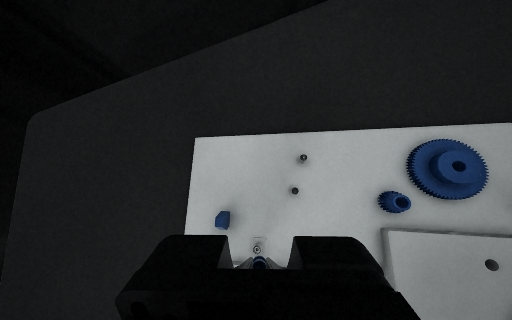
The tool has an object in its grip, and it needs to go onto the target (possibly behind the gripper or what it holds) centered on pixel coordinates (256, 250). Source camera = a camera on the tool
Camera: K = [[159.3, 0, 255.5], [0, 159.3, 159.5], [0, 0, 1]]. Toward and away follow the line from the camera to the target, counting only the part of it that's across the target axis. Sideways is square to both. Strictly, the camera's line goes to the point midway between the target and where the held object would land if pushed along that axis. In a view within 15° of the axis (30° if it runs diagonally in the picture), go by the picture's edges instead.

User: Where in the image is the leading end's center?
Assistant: (259, 264)

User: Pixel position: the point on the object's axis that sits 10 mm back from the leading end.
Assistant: (259, 267)

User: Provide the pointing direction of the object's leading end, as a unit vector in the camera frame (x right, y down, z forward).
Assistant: [0.03, 0.31, 0.95]

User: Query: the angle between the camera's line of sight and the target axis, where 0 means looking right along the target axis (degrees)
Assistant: 20

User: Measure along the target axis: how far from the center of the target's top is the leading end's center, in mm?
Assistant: Hard to tell at this size: about 3 to 24 mm. A closer look would help.

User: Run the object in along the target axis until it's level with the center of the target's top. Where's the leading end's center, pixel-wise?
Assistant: (263, 255)

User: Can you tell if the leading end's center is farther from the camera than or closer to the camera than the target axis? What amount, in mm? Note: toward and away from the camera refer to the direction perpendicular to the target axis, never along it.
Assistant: 1.1 mm farther

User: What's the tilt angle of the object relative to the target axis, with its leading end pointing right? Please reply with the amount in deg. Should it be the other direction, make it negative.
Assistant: -6

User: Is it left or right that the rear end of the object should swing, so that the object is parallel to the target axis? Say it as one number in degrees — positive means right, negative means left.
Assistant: -6

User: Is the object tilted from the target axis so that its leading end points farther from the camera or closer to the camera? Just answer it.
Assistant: Farther

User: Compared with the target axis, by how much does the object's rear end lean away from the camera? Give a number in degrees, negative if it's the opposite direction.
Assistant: -10
